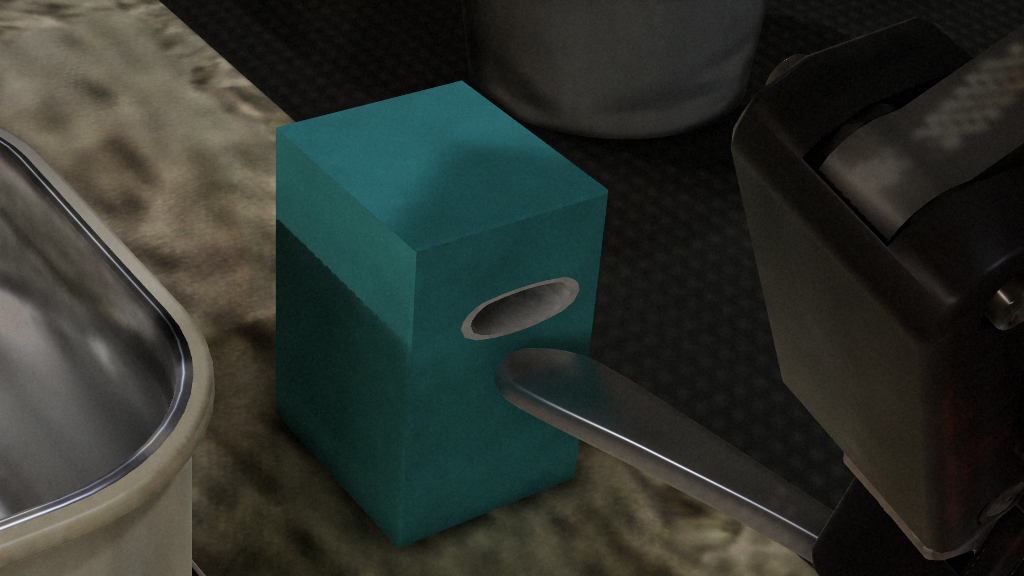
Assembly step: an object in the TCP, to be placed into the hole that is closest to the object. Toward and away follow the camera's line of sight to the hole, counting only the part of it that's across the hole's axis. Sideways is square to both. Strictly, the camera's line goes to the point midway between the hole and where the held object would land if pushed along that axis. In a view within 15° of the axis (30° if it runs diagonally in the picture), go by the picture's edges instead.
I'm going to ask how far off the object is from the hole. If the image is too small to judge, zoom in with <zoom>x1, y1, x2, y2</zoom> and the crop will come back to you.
<zoom>370, 146, 800, 576</zoom>
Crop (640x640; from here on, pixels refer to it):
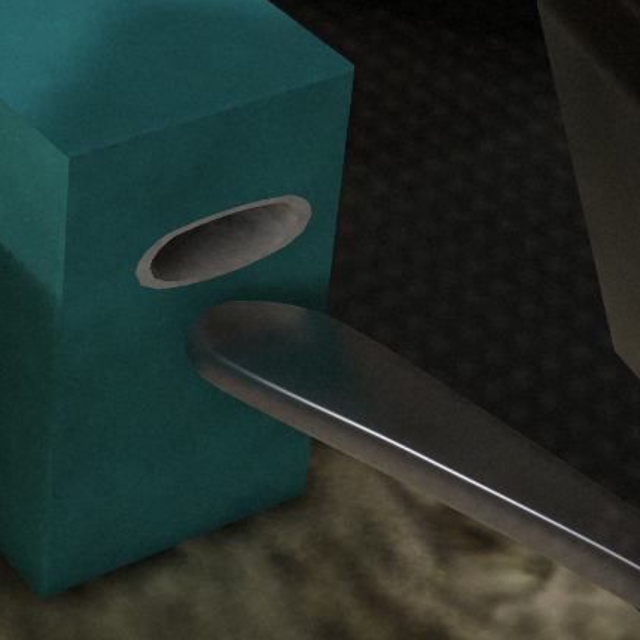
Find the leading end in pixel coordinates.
(213, 317)
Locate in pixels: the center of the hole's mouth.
(225, 242)
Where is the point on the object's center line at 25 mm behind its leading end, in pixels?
(341, 393)
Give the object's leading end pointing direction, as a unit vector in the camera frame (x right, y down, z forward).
[-0.57, -0.31, 0.76]
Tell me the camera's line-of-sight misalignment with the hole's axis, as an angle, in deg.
49
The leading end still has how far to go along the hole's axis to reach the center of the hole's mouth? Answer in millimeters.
5 mm
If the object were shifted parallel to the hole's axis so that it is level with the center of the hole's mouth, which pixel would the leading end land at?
(190, 296)
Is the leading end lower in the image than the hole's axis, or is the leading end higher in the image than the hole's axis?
lower
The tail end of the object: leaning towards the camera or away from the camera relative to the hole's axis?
towards
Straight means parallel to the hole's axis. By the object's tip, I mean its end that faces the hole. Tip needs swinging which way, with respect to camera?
Toward the camera.
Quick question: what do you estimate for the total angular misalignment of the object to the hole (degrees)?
12
